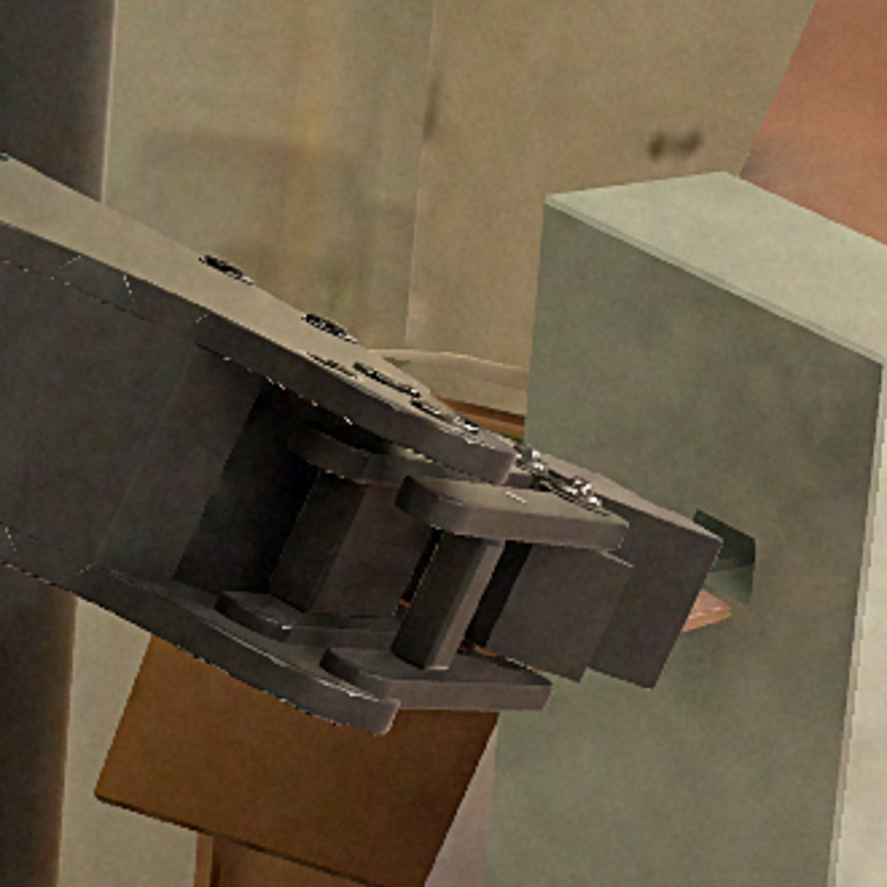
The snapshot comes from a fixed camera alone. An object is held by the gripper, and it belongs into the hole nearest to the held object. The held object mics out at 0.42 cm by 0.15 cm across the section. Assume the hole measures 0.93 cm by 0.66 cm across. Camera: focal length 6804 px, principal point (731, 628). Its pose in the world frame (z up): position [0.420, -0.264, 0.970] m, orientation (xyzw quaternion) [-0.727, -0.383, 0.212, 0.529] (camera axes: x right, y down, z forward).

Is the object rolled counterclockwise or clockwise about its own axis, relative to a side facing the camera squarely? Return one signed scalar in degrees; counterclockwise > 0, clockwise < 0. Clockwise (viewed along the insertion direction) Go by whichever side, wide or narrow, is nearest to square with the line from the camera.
-31
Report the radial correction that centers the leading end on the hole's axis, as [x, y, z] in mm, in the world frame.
[-1.5, 0.0, 3.8]
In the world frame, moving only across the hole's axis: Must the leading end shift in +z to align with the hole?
Yes
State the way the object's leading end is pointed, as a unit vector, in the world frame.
[0.01, 1.00, 0.09]
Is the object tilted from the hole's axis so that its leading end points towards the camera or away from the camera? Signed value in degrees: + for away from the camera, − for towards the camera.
-3
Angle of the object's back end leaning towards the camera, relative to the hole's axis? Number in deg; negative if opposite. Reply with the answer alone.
-3
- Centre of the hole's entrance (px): (722, 557)
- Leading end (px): (716, 603)
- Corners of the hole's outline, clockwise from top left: (694, 507), (757, 539), (750, 607), (688, 574)
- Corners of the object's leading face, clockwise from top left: (703, 588), (731, 604), (730, 619), (702, 603)
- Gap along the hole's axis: 1 mm
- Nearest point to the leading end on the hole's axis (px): (710, 559)
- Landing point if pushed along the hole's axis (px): (728, 601)
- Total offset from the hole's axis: 4 mm
